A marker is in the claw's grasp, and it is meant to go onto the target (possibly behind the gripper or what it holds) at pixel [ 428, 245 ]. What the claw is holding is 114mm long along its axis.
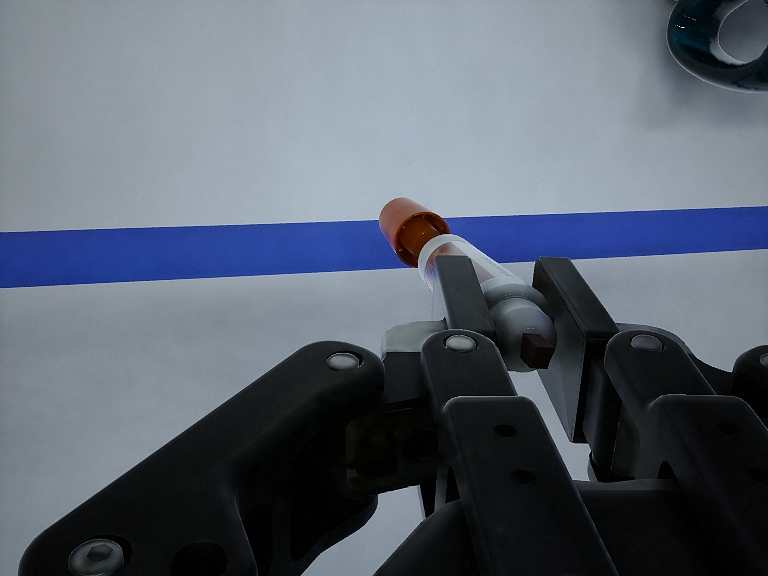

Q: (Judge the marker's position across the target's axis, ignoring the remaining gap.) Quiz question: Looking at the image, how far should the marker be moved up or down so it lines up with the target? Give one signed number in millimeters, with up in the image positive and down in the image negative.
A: +4.4 mm

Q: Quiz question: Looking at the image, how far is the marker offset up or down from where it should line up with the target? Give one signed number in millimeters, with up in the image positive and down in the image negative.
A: -4.4 mm

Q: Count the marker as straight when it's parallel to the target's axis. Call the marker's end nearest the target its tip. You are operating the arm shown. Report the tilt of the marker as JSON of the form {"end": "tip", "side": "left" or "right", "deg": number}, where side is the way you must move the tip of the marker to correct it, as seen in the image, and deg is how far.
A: {"end": "tip", "side": "left", "deg": 12}

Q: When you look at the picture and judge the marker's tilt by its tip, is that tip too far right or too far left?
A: The tip is too far right.

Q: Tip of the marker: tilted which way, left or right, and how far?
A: 12° to the right

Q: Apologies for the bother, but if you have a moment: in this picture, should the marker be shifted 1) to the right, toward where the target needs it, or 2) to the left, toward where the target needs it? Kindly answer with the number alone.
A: 2

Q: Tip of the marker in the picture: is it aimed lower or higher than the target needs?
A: lower

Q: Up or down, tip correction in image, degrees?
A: Up 12°

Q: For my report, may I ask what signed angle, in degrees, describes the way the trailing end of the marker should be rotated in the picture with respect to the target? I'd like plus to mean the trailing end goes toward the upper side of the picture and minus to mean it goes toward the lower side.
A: -12°
